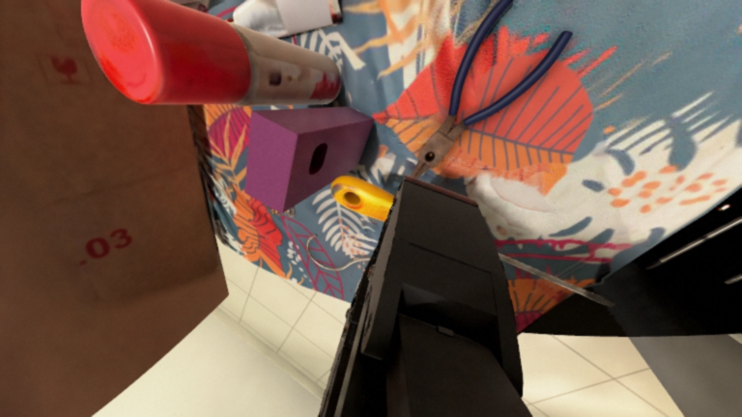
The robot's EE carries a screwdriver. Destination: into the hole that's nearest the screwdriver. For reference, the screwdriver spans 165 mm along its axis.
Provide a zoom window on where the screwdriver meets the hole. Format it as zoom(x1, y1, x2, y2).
zoom(290, 90, 440, 240)
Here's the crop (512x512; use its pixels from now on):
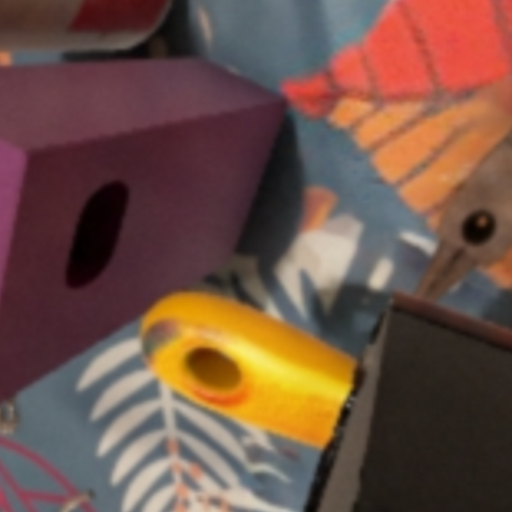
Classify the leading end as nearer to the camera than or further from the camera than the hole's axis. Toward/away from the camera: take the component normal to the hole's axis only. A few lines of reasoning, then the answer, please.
Leading end at [143, 320], hole at [97, 236]
Gap along the axis ≈ 13.3 mm
Pushed straight in, it lands at [80, 286]
Its miss has a component of 8.4 px further from the camera
Scale that way ≈ 2.39 px/mm
Offset = 8.4 / 2.39 = 3.5 mm
Answer: further
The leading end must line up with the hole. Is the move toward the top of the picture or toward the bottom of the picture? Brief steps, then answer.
Leading end at [143, 320], hole at [97, 236]
Gap along the axis ≈ 13.3 mm
Pushed straight in, it lands at [80, 286]
Its miss has a component of 52.3 px toward the bottom of the picture
Scale that way ≈ 5.61 px/mm
Offset = 52.3 / 5.61 = 9.3 mm
Answer: up
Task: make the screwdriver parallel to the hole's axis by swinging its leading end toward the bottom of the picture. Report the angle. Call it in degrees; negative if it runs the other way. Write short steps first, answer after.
Leading end at [143, 320]
30 mm back along its center line: [297, 387]
If it were straight, that would be at [290, 399]
The difference has a component of 14.2 px toward the top of the picture
At about 5.74 px/mm, that's 14.2 / 5.74 = 2.5 mm
Its tail end leans asin(2.5 / 30) = 5° that way, so its leading end points toward the bottom of the picture
Answer: -5
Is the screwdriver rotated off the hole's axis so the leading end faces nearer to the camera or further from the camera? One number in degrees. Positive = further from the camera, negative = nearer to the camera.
-1
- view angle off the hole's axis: 66°
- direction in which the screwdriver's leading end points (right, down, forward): [-0.91, -0.40, 0.12]
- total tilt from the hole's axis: 5°
